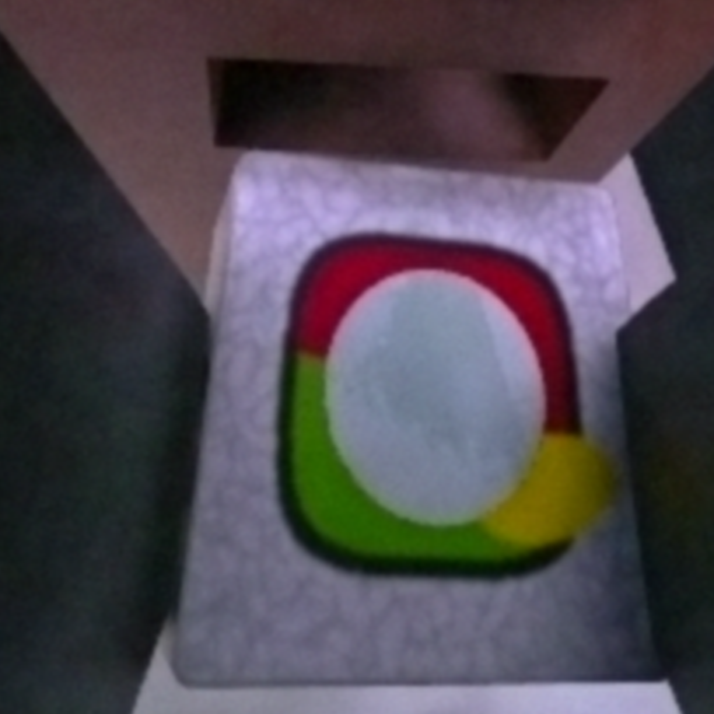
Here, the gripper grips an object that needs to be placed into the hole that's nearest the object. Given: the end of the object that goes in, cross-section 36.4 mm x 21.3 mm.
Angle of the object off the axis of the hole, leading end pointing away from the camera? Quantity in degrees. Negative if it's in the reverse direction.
1
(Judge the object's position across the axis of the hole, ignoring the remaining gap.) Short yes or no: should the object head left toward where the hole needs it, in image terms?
Yes
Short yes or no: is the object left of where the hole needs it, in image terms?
No
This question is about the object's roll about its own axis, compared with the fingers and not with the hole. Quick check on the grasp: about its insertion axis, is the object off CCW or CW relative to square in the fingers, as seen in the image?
CW
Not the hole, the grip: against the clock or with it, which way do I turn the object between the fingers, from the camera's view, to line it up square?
against
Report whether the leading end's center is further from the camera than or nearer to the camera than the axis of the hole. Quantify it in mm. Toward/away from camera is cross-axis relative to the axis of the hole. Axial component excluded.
3.5 mm further
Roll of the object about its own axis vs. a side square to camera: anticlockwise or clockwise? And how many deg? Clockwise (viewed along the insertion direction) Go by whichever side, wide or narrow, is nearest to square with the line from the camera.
15° clockwise
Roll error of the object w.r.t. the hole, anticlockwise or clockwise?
clockwise
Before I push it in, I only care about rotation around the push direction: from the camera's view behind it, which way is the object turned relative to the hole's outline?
Clockwise
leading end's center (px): x=404, y=202
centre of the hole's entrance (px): x=397, y=116
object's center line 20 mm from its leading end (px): x=405, y=424
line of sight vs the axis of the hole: 67°
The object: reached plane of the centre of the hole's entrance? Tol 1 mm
no
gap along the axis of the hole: 7.9 mm
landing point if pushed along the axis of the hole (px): x=403, y=129
